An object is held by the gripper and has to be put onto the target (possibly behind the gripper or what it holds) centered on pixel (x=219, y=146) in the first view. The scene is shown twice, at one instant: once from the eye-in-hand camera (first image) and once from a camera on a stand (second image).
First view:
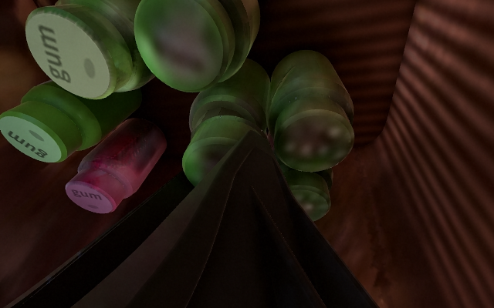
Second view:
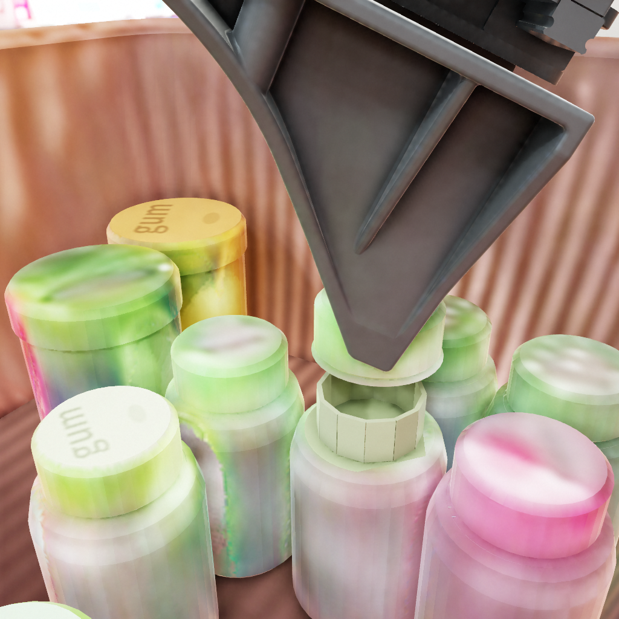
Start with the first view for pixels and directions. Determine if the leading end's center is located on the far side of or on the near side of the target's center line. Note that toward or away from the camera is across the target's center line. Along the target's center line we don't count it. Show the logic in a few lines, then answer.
The first view: leading end at (231, 150), target at (219, 146)
The second view: leading end at (376, 349), target at (371, 388)
Let g be the gap along the axis, d the offset away from the first view's camera, and s the offset to the right in the first view
s ≈ 6.4 mm
In the first view it looks -0.1 mm out along the axis: 0.65 g + 0.76 d - 0.03 s = -0.1
In the second view it looks 11.9 mm out along the axis: 0.82 g - 0.46 d + 0.35 s = 11.9
Solving: g = 8.0 mm, d = -6.7 mm
Answer: Near side
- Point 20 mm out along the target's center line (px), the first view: (209, 172)
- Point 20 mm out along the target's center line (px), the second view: (374, 329)
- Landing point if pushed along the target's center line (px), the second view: (375, 371)
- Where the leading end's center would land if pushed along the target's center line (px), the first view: (233, 141)

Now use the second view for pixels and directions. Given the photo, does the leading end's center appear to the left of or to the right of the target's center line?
Right

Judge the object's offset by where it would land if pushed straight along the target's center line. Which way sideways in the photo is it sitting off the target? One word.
right
